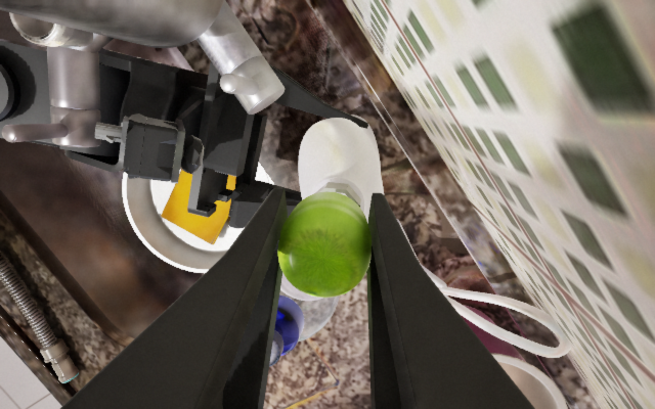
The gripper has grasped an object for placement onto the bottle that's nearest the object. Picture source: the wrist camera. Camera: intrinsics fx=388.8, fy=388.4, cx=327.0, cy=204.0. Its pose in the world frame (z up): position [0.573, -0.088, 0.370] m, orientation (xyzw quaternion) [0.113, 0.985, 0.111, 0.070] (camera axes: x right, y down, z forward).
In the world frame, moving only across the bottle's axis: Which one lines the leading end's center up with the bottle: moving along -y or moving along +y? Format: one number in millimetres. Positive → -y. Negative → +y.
-0.2
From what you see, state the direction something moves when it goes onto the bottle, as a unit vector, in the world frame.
[0.00, 0.00, -1.00]
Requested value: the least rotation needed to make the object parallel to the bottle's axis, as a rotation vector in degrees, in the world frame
[-2, 5, 0]
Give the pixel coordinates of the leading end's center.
(327, 231)
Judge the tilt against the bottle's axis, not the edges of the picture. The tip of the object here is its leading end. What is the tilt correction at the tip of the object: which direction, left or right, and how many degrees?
Right, 3°
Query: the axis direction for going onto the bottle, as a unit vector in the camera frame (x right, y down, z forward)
[0.11, -0.23, 0.97]
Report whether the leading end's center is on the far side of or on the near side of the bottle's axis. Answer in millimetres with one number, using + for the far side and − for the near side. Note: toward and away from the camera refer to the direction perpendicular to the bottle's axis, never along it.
-0.4
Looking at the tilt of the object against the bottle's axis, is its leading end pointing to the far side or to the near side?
Far side
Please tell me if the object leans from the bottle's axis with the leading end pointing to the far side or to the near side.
Far side
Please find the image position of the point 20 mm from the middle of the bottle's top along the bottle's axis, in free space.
(327, 229)
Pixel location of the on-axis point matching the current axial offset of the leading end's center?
(326, 232)
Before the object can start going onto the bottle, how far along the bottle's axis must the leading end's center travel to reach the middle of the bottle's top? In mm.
23.2 mm
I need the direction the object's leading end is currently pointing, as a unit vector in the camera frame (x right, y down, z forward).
[0.04, -0.18, 0.98]
